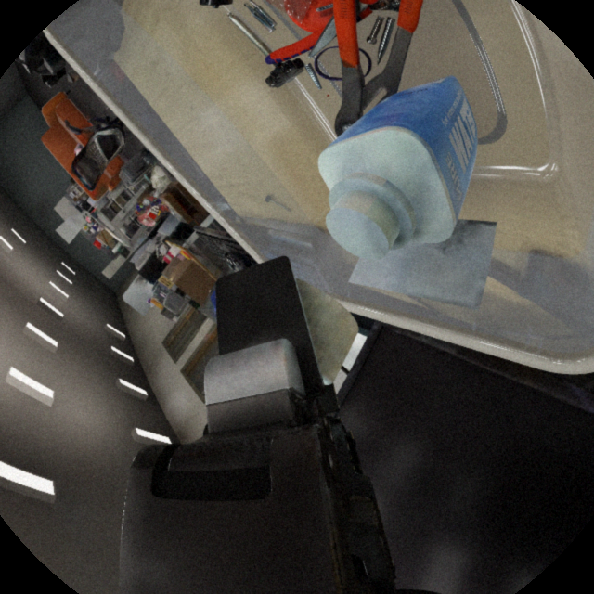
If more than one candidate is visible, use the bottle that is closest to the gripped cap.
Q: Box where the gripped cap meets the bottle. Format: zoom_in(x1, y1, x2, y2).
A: zoom_in(190, 180, 410, 400)
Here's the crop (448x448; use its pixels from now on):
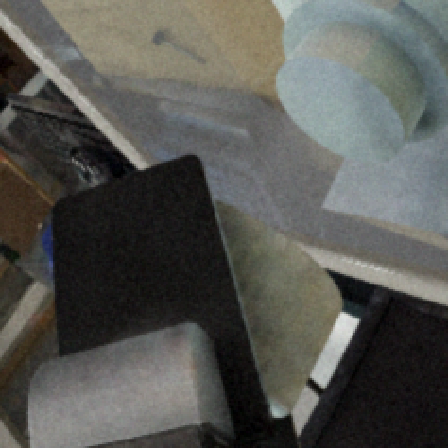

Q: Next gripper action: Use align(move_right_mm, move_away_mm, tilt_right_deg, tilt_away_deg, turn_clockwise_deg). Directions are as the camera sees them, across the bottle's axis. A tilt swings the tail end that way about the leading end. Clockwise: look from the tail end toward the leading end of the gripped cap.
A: align(0.4, -1.7, -6, 4, 0)
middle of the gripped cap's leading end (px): (233,258)
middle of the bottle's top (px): (337,113)
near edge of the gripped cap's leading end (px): (259,218)
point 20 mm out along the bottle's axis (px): (283,191)
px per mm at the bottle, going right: 5.2
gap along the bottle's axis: 35 mm
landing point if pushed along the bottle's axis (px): (333,115)
